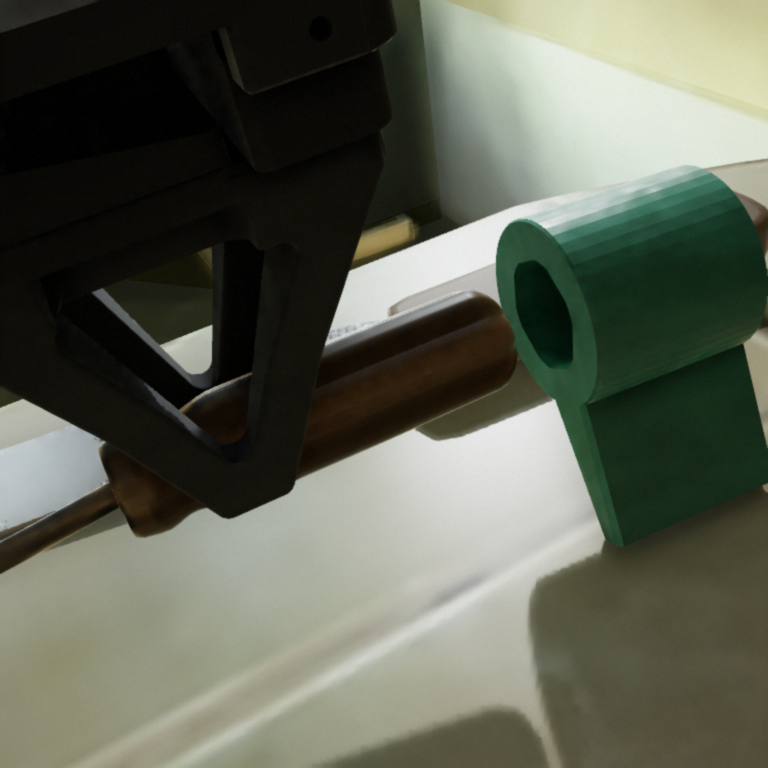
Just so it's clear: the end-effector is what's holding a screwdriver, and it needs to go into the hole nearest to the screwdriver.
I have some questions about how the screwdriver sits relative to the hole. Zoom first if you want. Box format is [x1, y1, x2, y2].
[210, 60, 670, 520]
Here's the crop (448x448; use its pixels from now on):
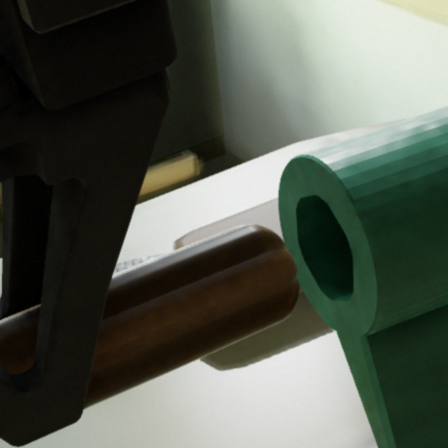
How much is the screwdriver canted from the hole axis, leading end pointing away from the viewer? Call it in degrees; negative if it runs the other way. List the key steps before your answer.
Leading end at (288, 259)
30 mm back along its center line: (161, 317)
If it were straight, that would be at (158, 305)
The difference has a component of 1.9 px away from the viewer
At about 1.16 px/mm, that's 1.9 / 1.16 = 1.6 mm
Its back end leans asin(1.6 / 30) = 3° that way, so its leading end points toward the viewer
Answer: -3
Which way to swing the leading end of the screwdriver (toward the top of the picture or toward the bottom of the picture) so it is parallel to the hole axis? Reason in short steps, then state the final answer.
Leading end at (288, 259)
30 mm back along its center line: (161, 317)
If it were straight, that would be at (158, 305)
The difference has a component of 12.2 px toward the bottom of the picture
At about 4.9 px/mm, that's 12.2 / 4.9 = 2.5 mm
Its back end leans asin(2.5 / 30) = 5° that way, so its leading end points toward the top of the picture
Answer: Down
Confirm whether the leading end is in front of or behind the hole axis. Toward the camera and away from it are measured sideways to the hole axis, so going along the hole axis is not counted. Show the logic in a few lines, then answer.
Leading end at (288, 259), hole at (323, 248)
Gap along the axis ≈ 10.5 mm
Pushed straight in, it lands at (331, 243)
Its miss has a component of 8.8 px toward the viewer
Scale that way ≈ 1.96 px/mm
Offset = 8.8 / 1.96 = 4.5 mm
Answer: In front
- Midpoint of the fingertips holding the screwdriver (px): (32, 398)
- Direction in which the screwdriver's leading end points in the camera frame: [0.89, -0.41, 0.19]
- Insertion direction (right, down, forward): [0.91, -0.33, 0.24]
